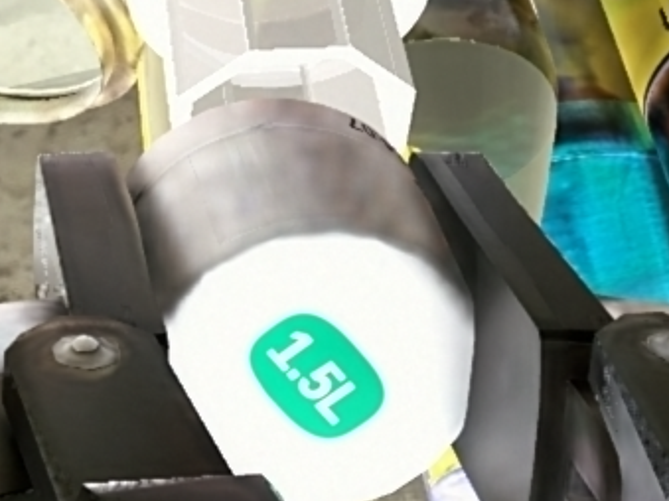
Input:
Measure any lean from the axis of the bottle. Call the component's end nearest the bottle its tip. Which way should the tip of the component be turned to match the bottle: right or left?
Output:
Right
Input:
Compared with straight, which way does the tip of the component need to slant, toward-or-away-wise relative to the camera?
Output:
Toward the camera
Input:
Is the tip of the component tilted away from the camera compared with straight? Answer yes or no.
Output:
yes
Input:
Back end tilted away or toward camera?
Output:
toward
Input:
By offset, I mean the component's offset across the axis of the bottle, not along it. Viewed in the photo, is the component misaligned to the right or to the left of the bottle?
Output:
Left
